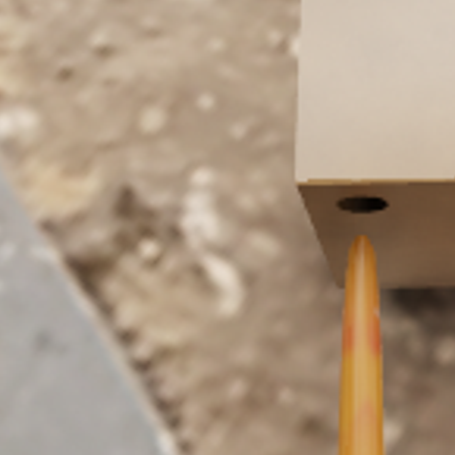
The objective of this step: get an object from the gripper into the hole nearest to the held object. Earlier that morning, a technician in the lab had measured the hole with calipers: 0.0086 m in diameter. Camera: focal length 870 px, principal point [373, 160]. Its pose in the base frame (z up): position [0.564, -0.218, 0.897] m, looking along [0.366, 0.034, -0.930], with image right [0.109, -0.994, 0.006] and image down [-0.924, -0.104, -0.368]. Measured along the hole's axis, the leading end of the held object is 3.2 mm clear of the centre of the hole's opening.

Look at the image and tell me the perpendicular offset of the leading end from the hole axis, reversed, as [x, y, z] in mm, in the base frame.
[0.0, -0.1, 7.9]
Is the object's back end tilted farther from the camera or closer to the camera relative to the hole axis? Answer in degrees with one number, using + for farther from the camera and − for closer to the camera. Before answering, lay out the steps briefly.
If it were straight, the object would be seen about 73° from end-on
It's seen about 73° from end-on
Its back end leans 73 - 73 = 0°
Final answer: 0
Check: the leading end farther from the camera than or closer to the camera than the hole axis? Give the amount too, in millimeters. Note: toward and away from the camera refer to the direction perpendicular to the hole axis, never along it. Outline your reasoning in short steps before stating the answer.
Leading end at [361, 236], hole at [362, 204]
Gap along the axis ≈ 3.2 mm
Pushed straight in, it lands at [361, 219]
Its miss has a component of 14.5 px farther from the camera
Scale that way ≈ 1.83 px/mm
Offset = 14.5 / 1.83 = 7.9 mm
Final answer: 7.9 mm farther
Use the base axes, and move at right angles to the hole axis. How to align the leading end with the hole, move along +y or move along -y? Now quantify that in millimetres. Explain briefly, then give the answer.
Move right ≈ 0.1 mm, along [0.11, -0.99, -0.01]
Move farther from the camera ≈ -7.9 mm, along [0.00, 0.01, -1.00]
y: 0.1 × -0.99 + -7.9 × 0.01 = -0.2 mm
Final answer: 0.2 mm -y
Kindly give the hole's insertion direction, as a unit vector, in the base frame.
[0.99, 0.11, 0.00]
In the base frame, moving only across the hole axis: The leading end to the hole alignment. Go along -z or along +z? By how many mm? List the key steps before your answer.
Move right ≈ 0.1 mm, along [0.11, -0.99, -0.01]
Move farther from the camera ≈ -7.9 mm, along [0.00, 0.01, -1.00]
z: 0.1 × -0.01 + -7.9 × -1.0 = 7.9 mm
Final answer: 7.9 mm +z
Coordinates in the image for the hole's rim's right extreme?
[388, 204]
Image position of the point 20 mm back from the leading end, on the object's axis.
[361, 353]
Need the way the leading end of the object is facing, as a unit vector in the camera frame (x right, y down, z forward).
[0.00, -0.93, 0.37]
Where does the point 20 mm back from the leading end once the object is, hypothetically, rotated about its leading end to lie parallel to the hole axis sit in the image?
[361, 353]
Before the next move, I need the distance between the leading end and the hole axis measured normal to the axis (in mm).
7.9
